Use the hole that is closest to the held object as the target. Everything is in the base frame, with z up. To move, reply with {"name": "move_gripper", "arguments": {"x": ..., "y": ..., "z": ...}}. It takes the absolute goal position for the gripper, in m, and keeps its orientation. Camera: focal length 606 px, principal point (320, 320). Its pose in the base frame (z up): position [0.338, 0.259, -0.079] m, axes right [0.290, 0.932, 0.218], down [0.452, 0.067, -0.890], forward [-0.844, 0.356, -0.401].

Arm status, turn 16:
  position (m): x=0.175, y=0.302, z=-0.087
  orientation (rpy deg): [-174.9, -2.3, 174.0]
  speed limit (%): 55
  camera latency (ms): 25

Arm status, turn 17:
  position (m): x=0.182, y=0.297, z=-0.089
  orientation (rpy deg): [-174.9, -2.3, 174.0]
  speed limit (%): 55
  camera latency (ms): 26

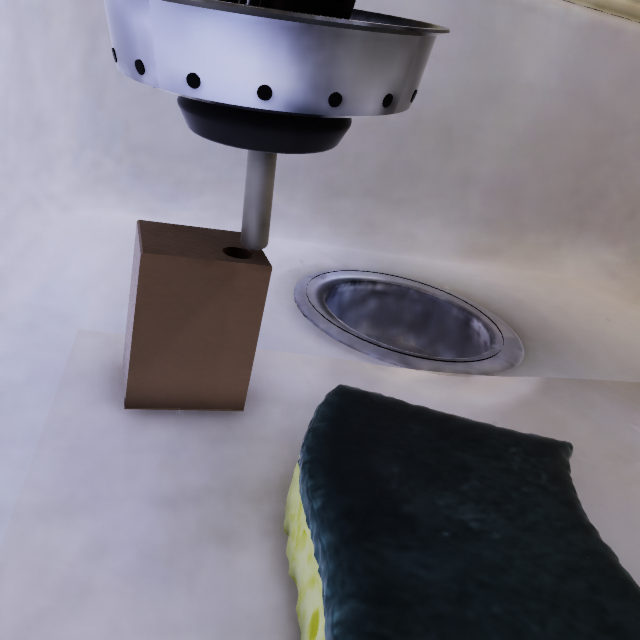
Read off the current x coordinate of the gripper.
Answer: 0.182 m
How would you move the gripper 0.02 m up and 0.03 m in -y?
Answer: {"name": "move_gripper", "arguments": {"x": 0.182, "y": 0.267, "z": -0.069}}
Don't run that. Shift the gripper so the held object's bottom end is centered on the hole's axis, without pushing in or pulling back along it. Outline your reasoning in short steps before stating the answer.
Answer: Now at x=0.182, y=0.297, z=-0.089
Move by x=0.001, y=-0.004, z=0.000
x: 0.182 + 0.001 = 0.183
y: 0.297 - 0.004 = 0.293
z: -0.089 + 0.000 = -0.089
Answer: {"name": "move_gripper", "arguments": {"x": 0.183, "y": 0.293, "z": -0.089}}
